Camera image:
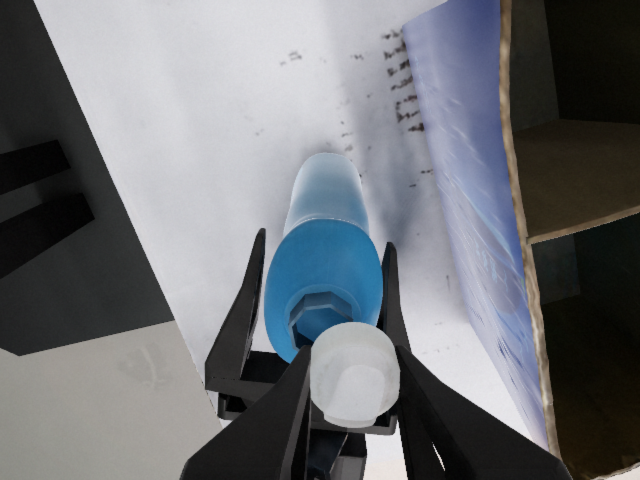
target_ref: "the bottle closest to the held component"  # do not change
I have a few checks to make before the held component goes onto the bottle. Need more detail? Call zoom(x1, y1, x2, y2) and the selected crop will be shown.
zoom(260, 230, 490, 460)
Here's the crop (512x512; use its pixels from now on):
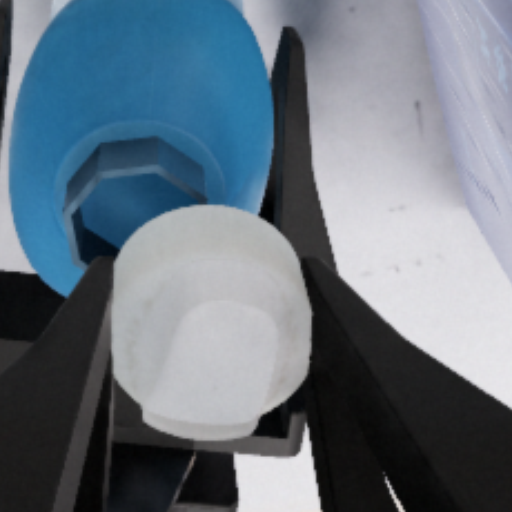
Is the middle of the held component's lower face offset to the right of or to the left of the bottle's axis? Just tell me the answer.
right
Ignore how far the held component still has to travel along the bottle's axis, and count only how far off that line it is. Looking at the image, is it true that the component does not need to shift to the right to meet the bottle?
Yes
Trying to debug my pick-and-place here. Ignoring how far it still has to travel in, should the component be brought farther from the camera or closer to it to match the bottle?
Closer
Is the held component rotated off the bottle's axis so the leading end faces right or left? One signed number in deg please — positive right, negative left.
0
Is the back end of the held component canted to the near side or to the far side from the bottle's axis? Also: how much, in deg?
1° to the far side
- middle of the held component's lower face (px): (206,286)
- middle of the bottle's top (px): (137,230)
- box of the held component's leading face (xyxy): [111, 205, 301, 362]
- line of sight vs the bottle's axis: 33°
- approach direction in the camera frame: [0.02, -0.36, 0.93]
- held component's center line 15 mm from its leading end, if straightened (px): (211,347)
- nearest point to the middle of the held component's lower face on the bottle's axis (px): (136,262)
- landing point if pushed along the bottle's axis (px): (203,254)
